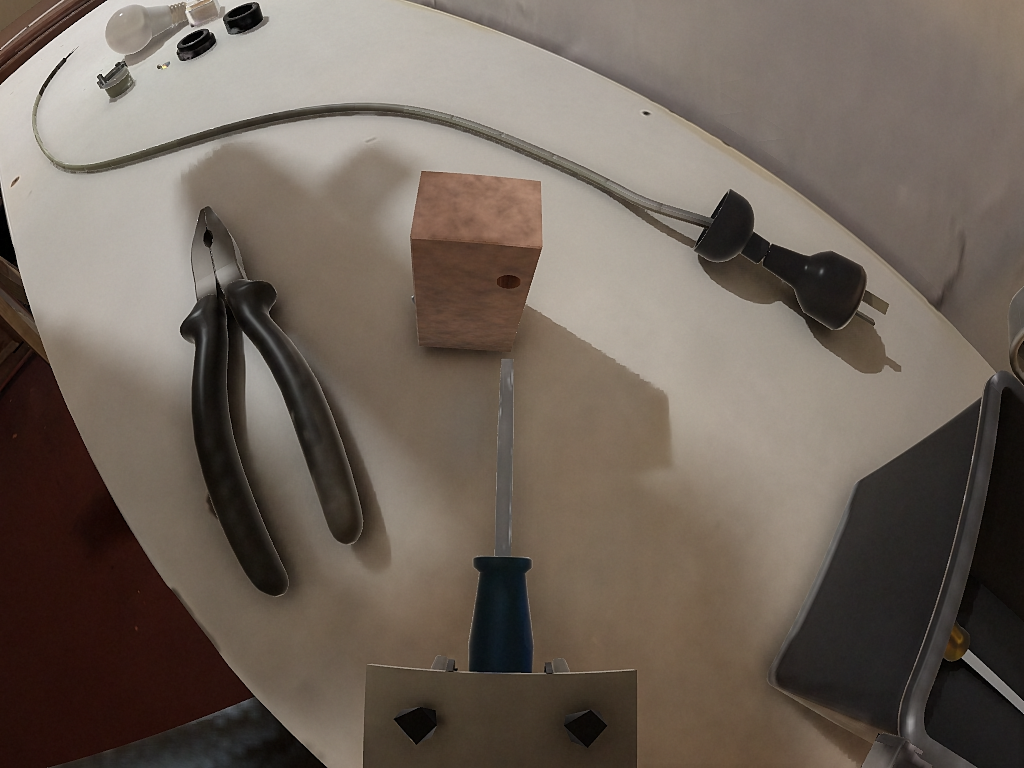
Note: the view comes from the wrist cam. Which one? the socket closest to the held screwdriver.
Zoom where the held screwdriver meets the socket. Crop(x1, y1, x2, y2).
crop(370, 200, 640, 470)
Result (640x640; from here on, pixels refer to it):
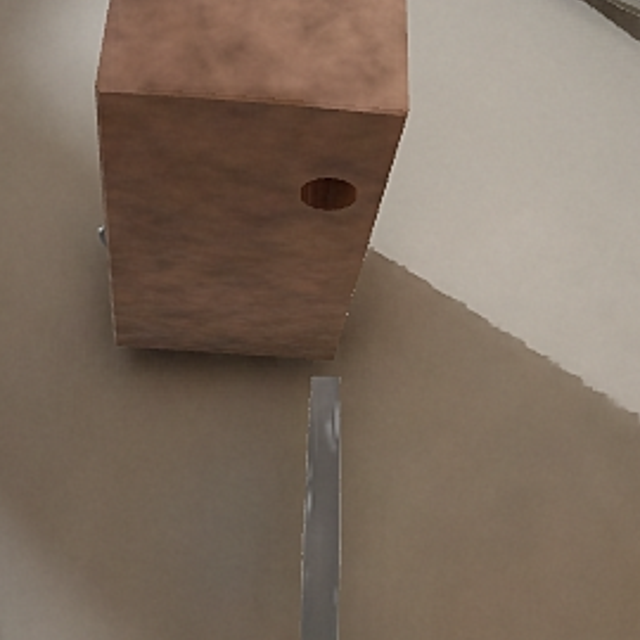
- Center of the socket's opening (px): [328, 194]
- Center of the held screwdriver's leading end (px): [325, 377]
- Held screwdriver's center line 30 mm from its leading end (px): [320, 581]
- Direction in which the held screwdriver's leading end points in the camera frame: [0.02, -0.93, 0.36]
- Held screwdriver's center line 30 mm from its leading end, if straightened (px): [321, 580]
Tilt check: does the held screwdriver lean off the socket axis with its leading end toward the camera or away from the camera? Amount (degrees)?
Toward, 1°
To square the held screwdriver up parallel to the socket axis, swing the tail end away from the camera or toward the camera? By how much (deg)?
Toward, 1°
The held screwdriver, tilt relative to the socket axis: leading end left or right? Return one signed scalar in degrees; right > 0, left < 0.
0
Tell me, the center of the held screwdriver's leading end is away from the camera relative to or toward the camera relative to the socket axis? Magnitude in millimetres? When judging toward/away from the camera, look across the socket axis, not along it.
Away, 6.0 mm
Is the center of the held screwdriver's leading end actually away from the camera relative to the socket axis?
Yes
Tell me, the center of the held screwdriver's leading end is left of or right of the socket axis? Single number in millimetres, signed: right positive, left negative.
0.2
